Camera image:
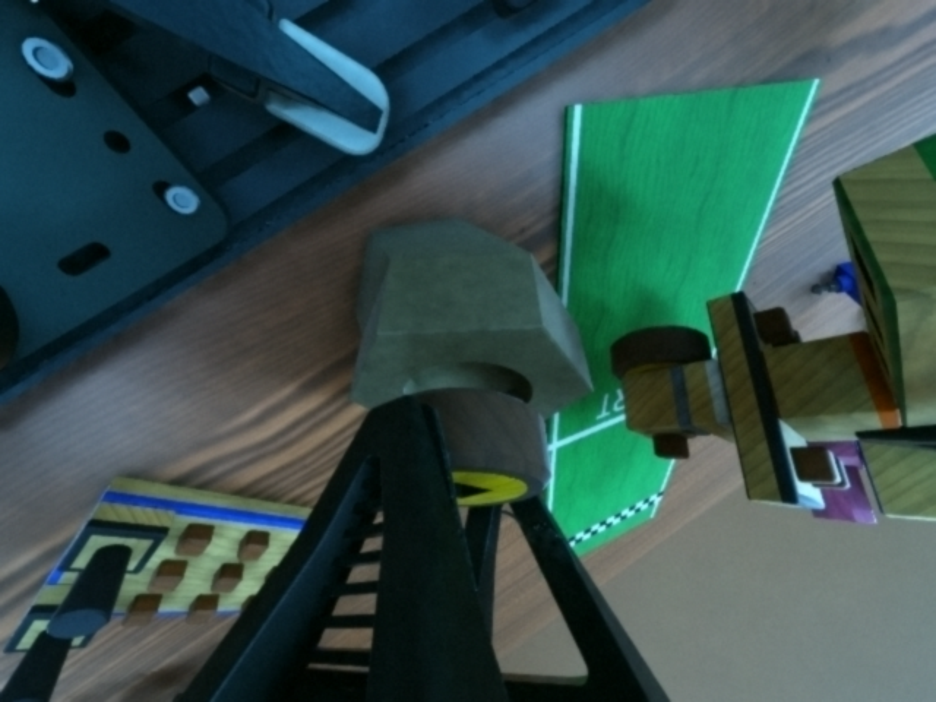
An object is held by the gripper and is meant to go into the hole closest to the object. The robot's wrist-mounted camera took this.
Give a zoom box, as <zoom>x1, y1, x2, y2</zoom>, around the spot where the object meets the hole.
<zoom>280, 190, 650, 560</zoom>
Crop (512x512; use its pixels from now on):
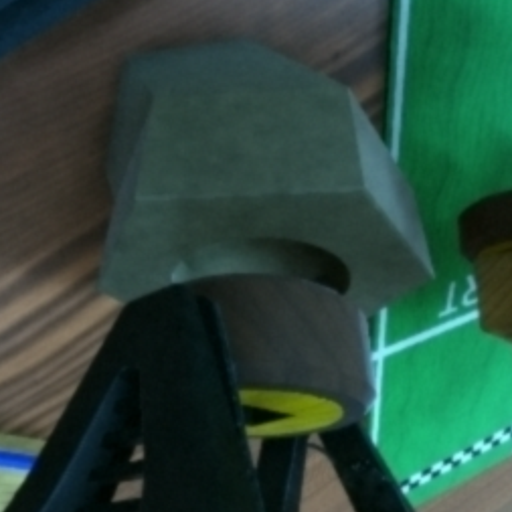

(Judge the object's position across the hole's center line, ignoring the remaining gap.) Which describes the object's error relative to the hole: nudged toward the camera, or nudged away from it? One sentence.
It's nudged toward the camera.

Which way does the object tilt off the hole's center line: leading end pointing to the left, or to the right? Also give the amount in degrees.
0 deg

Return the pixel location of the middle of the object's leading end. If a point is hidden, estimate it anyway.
(249, 322)

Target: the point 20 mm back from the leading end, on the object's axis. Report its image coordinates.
(248, 415)

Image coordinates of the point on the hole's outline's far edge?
(260, 321)

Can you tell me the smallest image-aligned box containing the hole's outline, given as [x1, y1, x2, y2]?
[172, 237, 351, 320]

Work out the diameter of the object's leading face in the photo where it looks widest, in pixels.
222 px

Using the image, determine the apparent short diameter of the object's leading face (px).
90 px

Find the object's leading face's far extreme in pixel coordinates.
(250, 359)

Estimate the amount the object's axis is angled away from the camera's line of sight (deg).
67 deg

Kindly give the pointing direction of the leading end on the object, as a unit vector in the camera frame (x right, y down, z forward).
[-0.01, -0.82, 0.58]

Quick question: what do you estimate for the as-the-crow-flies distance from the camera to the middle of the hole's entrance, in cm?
13.8 cm

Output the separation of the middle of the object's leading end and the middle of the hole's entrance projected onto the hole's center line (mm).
21.8 mm

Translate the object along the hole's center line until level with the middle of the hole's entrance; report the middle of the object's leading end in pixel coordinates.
(250, 241)

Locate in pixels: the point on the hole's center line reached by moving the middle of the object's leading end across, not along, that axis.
(261, 357)
